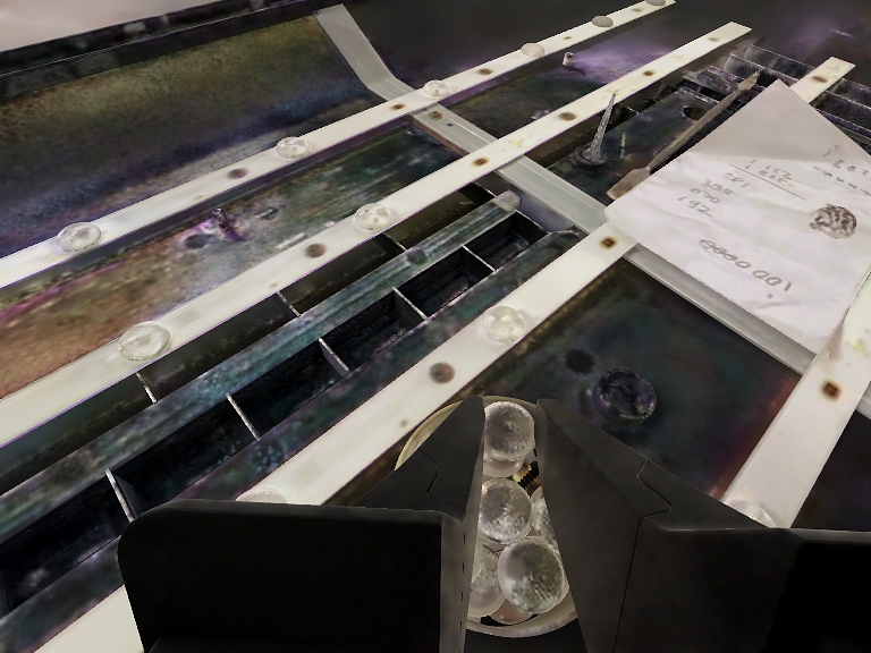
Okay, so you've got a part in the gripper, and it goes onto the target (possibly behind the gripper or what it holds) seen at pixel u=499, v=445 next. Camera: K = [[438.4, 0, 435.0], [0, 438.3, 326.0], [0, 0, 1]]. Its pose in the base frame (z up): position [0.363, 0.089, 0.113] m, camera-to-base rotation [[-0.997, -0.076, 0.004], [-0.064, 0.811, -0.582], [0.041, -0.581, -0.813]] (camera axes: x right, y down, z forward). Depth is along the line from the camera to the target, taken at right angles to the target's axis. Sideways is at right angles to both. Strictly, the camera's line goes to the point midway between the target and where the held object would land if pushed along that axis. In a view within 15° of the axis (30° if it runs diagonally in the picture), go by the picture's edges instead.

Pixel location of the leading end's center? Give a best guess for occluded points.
[505, 431]
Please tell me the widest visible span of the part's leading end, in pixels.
63 px
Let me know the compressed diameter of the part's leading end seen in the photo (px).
57 px
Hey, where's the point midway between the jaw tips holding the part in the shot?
[504, 417]
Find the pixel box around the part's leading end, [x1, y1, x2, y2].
[475, 402, 536, 462]
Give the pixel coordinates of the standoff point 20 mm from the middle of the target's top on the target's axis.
[512, 416]
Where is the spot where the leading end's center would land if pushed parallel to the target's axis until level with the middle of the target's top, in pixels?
[499, 445]
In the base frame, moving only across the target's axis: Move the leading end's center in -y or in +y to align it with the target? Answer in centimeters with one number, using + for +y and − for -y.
0.00
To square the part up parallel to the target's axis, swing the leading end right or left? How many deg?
left, 0.1°
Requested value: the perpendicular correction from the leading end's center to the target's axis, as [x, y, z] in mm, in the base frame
[0.1, 0.0, 0.0]
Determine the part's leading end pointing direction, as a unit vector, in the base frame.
[-0.04, -0.10, -0.99]
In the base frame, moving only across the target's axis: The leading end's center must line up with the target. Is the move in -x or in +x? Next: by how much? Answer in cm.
+x, 0.01 cm
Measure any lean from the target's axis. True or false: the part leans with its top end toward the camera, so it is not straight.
True
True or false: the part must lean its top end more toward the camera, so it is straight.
False
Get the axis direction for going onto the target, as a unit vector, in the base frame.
[0.00, 0.00, -1.00]
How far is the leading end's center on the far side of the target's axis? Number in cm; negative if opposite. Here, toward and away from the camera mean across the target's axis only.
0.01
